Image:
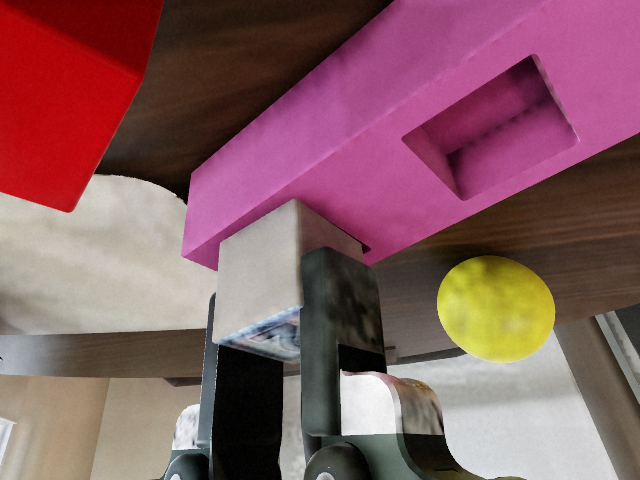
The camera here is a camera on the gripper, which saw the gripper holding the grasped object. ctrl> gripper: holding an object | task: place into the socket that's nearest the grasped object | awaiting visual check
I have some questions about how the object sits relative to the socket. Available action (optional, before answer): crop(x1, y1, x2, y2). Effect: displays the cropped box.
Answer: crop(140, 120, 450, 430)
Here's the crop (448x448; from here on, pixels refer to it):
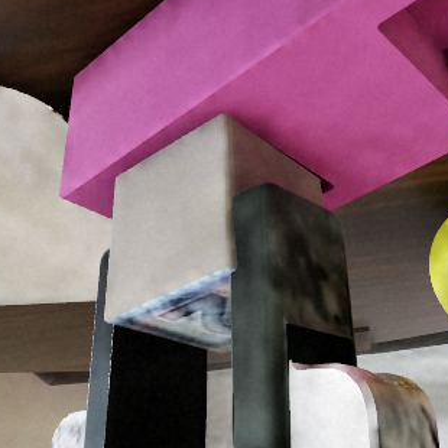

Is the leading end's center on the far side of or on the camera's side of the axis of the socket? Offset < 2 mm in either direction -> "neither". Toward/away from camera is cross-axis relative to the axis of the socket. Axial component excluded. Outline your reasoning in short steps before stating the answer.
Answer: Leading end at (220, 176), socket at (233, 188)
Gap along the axis ≈ 0.8 mm
Pushed straight in, it lands at (220, 173)
Its miss has a component of 15.5 px towards the camera
Scale that way ≈ 2.93 px/mm
Offset = 15.5 / 2.93 = 5.3 mm
Final answer: Camera's side

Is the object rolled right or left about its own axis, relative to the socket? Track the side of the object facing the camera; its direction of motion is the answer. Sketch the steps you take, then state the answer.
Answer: Across its leading end, its midline runs from (170, 204) to (276, 145)
Matched to the socket, that would run from (172, 205) to (274, 144)
So it's rolled about 2° right
Final answer: Right
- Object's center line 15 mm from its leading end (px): (224, 247)
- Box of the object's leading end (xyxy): [113, 108, 321, 228]
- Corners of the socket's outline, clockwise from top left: (125, 189), (232, 119), (336, 186), (233, 239)
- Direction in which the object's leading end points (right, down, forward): [-0.08, -0.82, 0.56]
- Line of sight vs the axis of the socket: 56°
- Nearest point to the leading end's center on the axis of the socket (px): (233, 191)
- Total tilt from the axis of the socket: 1°
